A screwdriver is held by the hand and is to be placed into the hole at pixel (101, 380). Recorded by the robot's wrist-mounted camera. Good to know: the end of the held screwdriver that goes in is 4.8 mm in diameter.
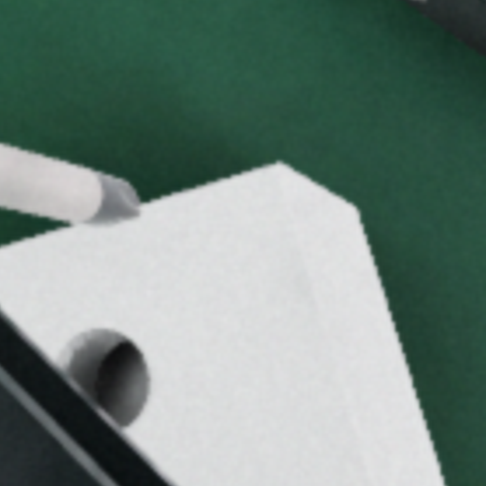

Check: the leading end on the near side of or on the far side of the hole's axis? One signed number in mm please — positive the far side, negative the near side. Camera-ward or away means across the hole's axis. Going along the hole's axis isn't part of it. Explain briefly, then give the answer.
Leading end at (135, 209), hole at (101, 380)
Gap along the axis ≈ 27.2 mm
Pushed straight in, it lands at (221, 245)
Its miss has a component of 87.0 px to the near side
Scale that way ≈ 9.25 px/mm
Offset = 87.0 / 9.25 = 9.4 mm
So: -9.4

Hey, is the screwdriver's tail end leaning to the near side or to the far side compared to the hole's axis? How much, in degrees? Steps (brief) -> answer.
If it were straight, the screwdriver would be seen about 20° from end-on
It's seen about 22° from end-on
Its tail end leans 22 - 20 = 2° to the far side, so its leading end points to the near side
So: 2 degrees to the far side

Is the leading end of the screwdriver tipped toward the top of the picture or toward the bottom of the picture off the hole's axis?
Up
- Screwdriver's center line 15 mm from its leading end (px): (71, 191)
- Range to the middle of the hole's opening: 20.6 cm
